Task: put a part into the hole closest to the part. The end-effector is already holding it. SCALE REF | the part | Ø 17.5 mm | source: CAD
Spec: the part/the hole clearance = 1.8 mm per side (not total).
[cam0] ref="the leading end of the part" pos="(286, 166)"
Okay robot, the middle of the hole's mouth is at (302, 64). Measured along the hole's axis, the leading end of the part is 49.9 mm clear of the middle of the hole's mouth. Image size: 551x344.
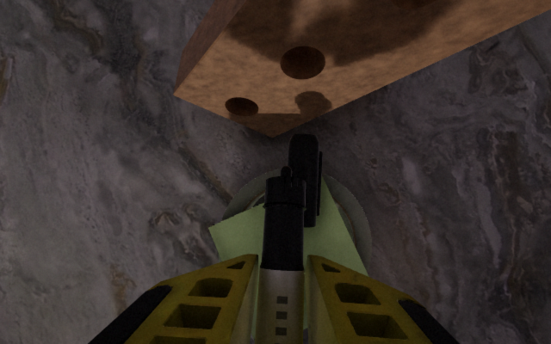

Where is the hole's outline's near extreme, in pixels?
(303, 46)
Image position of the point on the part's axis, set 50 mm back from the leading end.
(280, 297)
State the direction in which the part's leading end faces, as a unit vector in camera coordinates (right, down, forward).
[0.05, -0.95, 0.31]
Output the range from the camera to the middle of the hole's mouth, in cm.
12.2 cm
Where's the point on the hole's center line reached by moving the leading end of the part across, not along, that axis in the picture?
(300, 163)
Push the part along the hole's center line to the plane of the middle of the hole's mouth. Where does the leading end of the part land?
(290, 69)
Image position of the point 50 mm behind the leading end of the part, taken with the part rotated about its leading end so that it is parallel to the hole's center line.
(280, 296)
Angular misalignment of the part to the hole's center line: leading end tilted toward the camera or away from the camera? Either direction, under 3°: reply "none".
none
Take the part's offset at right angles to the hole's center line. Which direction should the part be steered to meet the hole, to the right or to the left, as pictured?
It should be steered to the right.
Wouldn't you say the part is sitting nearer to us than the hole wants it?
No
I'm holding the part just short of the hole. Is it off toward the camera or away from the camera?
It's off away from the camera.
